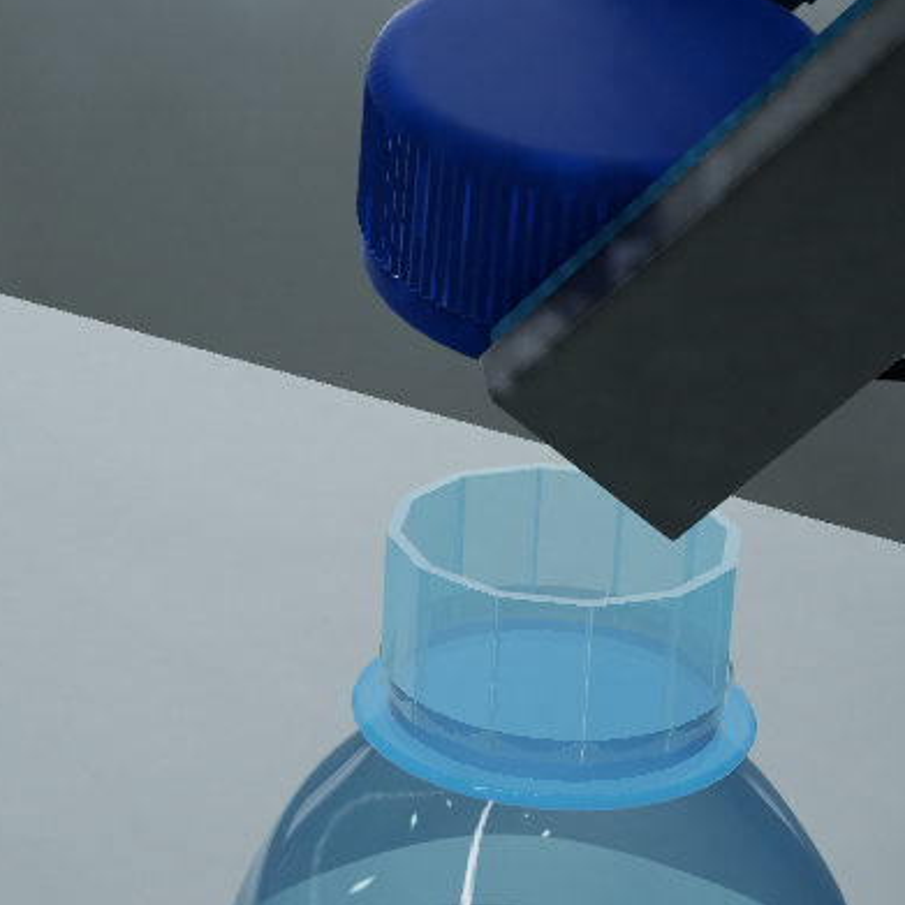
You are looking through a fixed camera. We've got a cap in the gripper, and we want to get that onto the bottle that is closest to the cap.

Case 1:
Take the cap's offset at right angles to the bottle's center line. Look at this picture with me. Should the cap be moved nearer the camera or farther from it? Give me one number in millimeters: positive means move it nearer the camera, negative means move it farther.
-23.7 mm
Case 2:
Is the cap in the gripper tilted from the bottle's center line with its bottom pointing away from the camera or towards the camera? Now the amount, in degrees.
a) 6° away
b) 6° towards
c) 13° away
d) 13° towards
c
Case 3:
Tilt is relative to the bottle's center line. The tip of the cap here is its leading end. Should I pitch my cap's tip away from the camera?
No.
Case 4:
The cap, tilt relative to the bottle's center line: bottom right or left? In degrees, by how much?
1° left
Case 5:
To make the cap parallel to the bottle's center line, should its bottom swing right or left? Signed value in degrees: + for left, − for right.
-1
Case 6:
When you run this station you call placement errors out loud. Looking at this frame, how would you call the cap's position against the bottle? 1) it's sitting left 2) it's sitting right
2
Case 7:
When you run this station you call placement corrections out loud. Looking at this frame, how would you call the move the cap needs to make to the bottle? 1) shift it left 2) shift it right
1
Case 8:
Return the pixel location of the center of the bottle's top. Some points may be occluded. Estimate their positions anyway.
x=564, y=530
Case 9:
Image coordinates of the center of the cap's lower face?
x=588, y=262
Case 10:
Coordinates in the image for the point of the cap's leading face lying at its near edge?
x=580, y=387
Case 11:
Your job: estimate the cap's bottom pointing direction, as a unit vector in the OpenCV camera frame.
[0.00, 0.83, 0.56]
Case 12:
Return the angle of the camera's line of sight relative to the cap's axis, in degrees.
59
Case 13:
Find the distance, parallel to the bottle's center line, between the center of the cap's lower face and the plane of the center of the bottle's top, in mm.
36.4 mm
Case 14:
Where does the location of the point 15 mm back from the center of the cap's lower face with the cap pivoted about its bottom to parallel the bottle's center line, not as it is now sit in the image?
x=599, y=99
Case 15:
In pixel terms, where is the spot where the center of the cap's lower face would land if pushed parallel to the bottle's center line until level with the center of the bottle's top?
x=565, y=631
